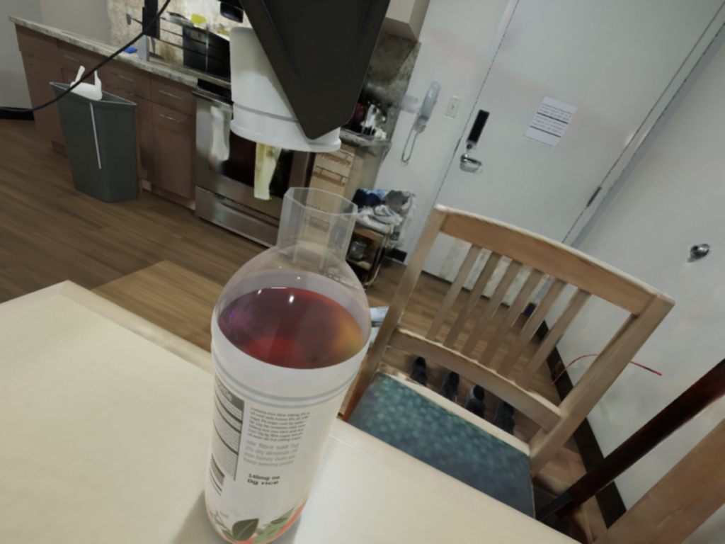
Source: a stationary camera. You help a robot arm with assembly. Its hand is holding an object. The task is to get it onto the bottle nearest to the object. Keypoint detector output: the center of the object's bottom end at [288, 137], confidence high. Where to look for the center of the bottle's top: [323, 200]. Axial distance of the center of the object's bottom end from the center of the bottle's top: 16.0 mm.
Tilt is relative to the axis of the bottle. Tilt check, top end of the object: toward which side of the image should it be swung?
Right
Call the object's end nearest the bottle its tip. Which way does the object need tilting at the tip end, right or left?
Left
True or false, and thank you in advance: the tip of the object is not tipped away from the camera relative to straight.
False
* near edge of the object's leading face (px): [281, 148]
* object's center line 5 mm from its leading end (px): [289, 119]
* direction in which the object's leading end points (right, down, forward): [-0.19, 0.83, 0.53]
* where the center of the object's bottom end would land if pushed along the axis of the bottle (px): [280, 188]
